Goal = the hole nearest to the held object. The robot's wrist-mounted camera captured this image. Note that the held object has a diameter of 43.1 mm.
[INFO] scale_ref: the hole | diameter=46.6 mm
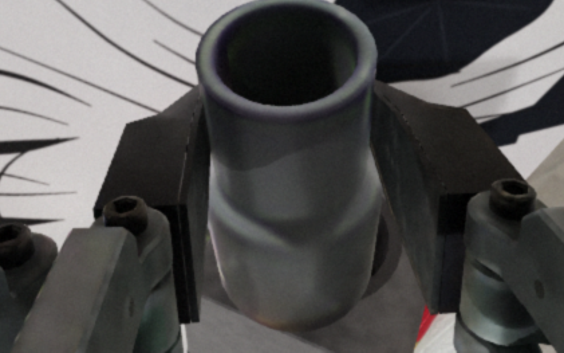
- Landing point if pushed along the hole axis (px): [288, 306]
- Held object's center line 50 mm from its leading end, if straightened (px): [308, 132]
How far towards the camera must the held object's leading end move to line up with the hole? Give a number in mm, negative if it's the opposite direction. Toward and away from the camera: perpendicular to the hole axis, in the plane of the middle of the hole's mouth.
-30.0
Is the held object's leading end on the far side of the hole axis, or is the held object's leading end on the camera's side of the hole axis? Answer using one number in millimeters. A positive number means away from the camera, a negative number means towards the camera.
-30.0
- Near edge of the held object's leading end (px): [283, 331]
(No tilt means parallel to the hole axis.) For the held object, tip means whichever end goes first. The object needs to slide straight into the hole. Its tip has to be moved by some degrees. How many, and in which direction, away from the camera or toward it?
5 degrees, toward the camera.
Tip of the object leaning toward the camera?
No
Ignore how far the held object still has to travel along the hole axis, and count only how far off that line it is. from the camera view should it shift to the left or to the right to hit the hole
to the right
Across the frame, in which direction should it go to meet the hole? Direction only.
right
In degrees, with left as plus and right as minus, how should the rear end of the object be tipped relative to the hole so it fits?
-4°
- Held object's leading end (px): [294, 255]
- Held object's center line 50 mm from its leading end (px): [288, 145]
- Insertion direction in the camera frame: [-0.03, 0.74, 0.67]
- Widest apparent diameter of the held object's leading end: 154 px
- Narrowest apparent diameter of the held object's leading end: 141 px
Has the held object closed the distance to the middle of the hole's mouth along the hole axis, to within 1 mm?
No
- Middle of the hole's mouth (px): [321, 230]
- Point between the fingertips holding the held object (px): [284, 91]
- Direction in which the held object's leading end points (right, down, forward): [0.07, 0.69, 0.72]
